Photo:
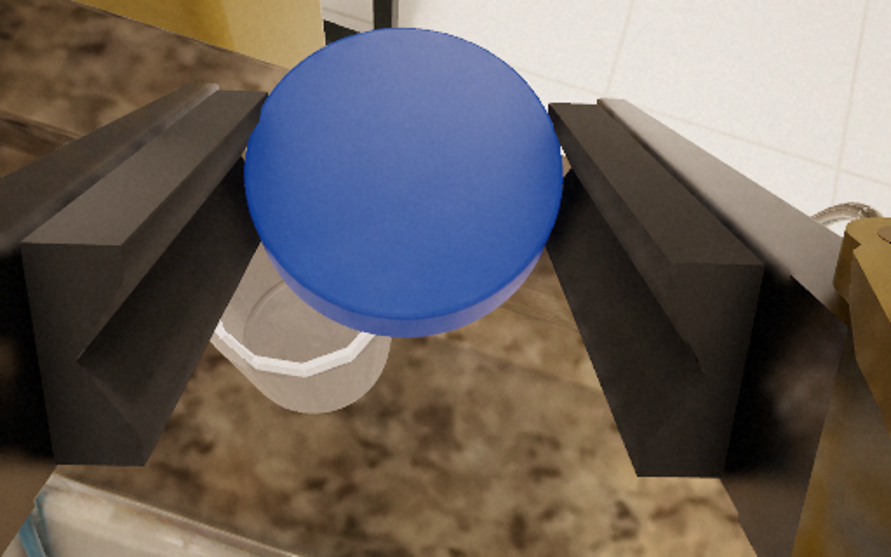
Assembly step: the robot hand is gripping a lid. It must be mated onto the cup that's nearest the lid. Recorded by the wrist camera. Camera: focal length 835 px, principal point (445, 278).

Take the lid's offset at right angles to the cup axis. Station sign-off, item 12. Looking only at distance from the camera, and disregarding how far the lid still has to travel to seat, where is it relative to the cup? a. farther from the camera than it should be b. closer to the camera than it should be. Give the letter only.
b

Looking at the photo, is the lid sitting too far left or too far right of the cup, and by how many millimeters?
Too far right, 21 mm

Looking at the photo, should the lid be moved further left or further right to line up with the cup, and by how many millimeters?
Further left, 21 mm

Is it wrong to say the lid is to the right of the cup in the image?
No
